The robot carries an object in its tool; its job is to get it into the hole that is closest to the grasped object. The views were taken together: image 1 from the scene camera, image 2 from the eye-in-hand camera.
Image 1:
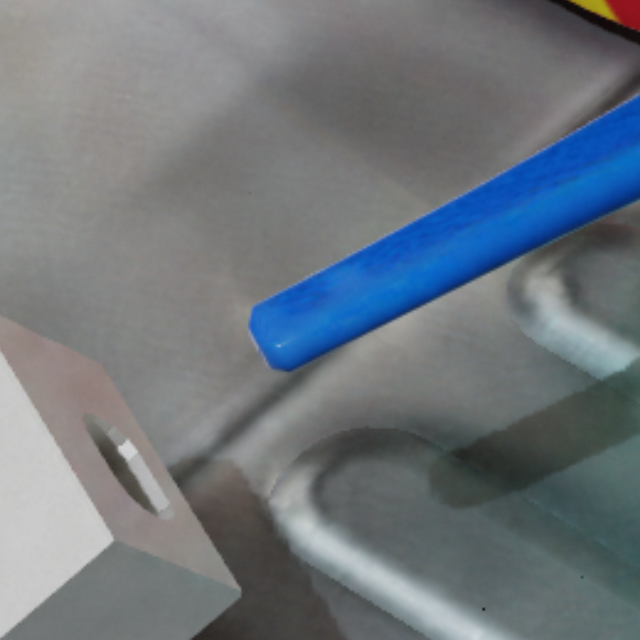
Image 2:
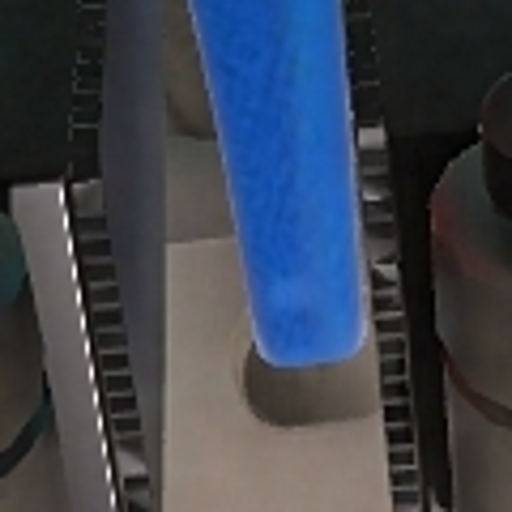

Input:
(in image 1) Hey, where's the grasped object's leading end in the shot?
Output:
(259,346)

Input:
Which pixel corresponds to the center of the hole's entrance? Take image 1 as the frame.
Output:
(128,466)

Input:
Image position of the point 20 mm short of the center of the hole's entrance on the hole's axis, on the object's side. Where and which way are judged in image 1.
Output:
(257,355)

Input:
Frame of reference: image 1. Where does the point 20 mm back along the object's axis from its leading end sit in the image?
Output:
(412,265)

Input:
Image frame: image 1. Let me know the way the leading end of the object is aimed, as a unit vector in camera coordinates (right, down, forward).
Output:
[-0.86, 0.46, -0.20]

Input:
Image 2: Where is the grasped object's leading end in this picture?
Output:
(311,343)

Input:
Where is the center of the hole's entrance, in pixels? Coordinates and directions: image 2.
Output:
(317,356)

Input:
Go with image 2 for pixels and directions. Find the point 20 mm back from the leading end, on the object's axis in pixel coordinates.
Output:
(292,203)

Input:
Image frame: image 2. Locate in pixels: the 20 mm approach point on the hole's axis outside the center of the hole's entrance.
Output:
(314,335)

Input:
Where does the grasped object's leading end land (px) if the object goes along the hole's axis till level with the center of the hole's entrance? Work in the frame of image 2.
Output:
(315,364)

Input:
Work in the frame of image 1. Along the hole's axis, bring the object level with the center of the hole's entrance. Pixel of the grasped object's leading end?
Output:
(123,463)

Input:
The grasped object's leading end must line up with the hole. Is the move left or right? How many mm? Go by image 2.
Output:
0.2 mm right

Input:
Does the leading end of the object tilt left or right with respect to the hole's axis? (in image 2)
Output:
Right

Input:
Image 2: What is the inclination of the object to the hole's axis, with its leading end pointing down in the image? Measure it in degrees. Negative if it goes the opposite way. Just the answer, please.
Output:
26

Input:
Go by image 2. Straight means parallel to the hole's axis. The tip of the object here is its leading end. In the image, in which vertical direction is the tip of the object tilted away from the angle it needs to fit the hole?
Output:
Down

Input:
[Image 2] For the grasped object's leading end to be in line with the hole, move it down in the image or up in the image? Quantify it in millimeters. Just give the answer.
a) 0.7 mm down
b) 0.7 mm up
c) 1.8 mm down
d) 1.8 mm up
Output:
b
